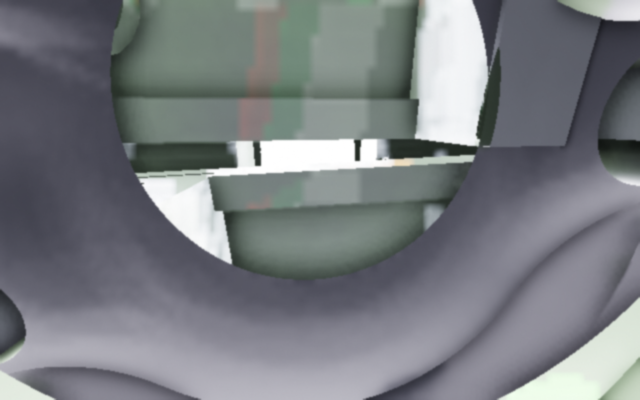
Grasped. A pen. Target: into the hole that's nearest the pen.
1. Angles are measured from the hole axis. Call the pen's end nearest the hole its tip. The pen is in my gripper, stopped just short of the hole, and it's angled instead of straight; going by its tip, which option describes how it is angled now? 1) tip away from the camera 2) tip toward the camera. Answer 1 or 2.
2

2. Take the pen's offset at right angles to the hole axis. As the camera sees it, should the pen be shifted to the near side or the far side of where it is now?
the far side

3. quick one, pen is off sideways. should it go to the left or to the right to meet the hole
to the right

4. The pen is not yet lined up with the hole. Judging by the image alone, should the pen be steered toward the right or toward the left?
Toward the right

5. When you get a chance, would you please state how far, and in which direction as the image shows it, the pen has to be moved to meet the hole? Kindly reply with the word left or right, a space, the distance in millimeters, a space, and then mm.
right 9 mm
